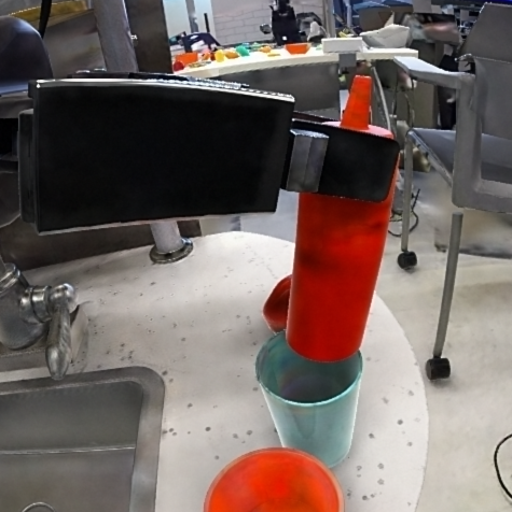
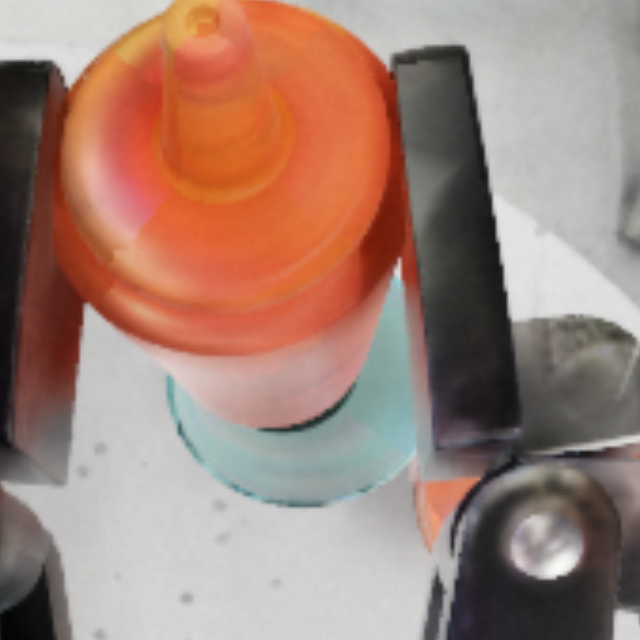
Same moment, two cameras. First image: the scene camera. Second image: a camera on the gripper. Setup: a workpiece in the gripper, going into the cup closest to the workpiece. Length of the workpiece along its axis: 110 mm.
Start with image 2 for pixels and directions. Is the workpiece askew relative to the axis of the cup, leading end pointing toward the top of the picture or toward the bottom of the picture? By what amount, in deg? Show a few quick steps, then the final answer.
Leading end at (267, 330)
50 mm back along its center line: (259, 287)
If it were straight, that would be at (289, 334)
The difference has a component of 47.0 px toward the top of the picture
At about 8.09 px/mm, that's 47.0 / 8.09 = 5.8 mm
Its rear end leans asin(5.8 / 50) = 7° that way, so its leading end points toward the bottom of the picture
Final answer: down, 7°
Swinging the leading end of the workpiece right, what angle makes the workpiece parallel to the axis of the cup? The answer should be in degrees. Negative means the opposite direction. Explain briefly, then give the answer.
Leading end at (267, 330)
50 mm back along its center line: (259, 287)
If it were straight, that would be at (289, 334)
The difference has a component of 29.3 px left
At about 8.36 px/mm, that's 29.3 / 8.36 = 3.5 mm
Its rear end leans asin(3.5 / 50) = 4° that way, so its leading end points right
Final answer: -4
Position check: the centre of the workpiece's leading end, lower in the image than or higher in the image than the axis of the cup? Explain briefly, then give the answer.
Leading end at (267, 330), cup at (307, 378)
Gap along the axis ≈ 5.6 mm
Pushed straight in, it lands at (266, 329)
Its miss has a component of 49.0 px toward the top of the picture
Scale that way ≈ 5.56 px/mm
Offset = 49.0 / 5.56 = 8.8 mm
Final answer: higher
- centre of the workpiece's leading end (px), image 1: (323, 338)
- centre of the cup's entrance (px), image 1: (308, 361)
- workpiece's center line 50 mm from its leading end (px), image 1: (331, 235)
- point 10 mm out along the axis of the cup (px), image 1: (307, 345)
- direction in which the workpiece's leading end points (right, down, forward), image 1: [-0.01, 0.81, 0.59]
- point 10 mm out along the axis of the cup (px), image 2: (313, 382)
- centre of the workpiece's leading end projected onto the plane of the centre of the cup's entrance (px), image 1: (324, 346)
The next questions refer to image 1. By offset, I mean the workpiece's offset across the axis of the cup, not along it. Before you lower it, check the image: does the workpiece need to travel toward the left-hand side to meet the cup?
Yes
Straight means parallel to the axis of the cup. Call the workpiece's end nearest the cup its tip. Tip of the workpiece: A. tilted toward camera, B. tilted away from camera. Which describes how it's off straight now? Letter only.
A
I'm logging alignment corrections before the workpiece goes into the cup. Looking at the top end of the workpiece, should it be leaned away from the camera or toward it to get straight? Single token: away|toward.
toward
